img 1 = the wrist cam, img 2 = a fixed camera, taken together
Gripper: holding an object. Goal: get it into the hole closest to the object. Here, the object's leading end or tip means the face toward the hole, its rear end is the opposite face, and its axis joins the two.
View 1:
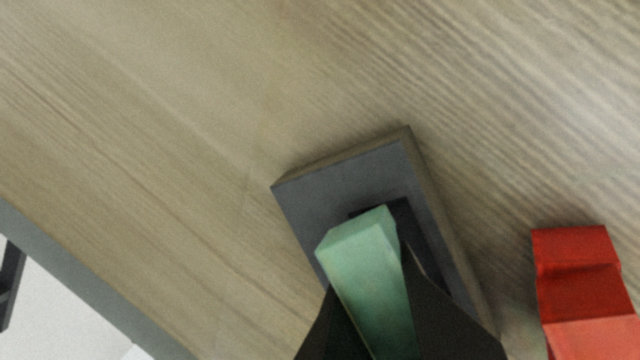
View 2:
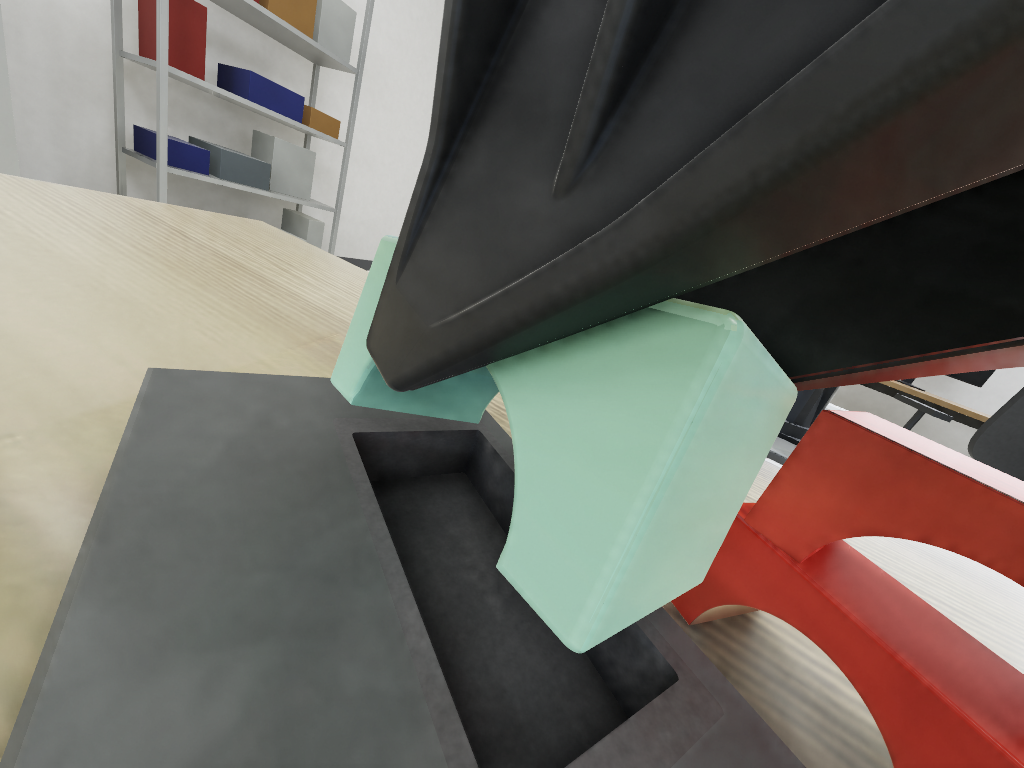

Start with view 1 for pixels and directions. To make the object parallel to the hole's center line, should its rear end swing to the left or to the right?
Left
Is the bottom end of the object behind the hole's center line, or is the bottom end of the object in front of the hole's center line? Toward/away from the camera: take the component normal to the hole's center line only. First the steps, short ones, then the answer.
View 1: leading end at (387, 274), hole at (401, 260)
View 2: leading end at (483, 467), hole at (484, 531)
Let g be the gap along the axis, d the offset away from view 1's camera, and s the offset to the right in view 1
s ≈ -3.9 mm
In view 1 it looks 8.2 mm out along the axis: 0.58 g + 0.82 d + 0.01 s = 8.2
In view 2 it looks 8.7 mm out along the axis: 0.75 g - 0.66 d + 0.05 s = 8.7
Solving: g = 12.8 mm, d = 1.0 mm
Answer: Behind
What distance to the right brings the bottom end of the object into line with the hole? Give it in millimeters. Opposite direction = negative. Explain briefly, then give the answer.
Leading end at (387, 274), hole at (401, 260)
Gap along the axis ≈ 12.8 mm
Pushed straight in, it lands at (393, 258)
Its miss has a component of 8.3 px to the left
Scale that way ≈ 2.13 px/mm
Offset = 8.3 / 2.13 = 3.9 mm
Answer: 3.9
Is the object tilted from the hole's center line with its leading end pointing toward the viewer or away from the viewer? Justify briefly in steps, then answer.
If it were straight, the object would be seen about 38° from end-on
It's seen about 24° from end-on
Its rear end leans 38 - 24 = 14° toward the viewer, so its leading end points away from the viewer
Answer: Away
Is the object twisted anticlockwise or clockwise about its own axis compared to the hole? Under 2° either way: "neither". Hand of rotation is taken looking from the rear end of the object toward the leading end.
Anticlockwise
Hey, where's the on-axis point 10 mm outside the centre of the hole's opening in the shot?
(397, 272)
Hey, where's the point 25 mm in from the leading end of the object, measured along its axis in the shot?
(381, 299)
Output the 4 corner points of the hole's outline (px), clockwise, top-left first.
(347, 213), (406, 195), (456, 306), (398, 316)
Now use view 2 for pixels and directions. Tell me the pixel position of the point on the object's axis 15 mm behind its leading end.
(520, 379)
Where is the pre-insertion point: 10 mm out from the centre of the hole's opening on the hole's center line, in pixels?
(502, 485)
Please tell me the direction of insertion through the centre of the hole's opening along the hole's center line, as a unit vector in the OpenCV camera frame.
[-0.32, 0.88, 0.35]
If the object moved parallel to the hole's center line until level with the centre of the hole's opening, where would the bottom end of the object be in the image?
(461, 528)
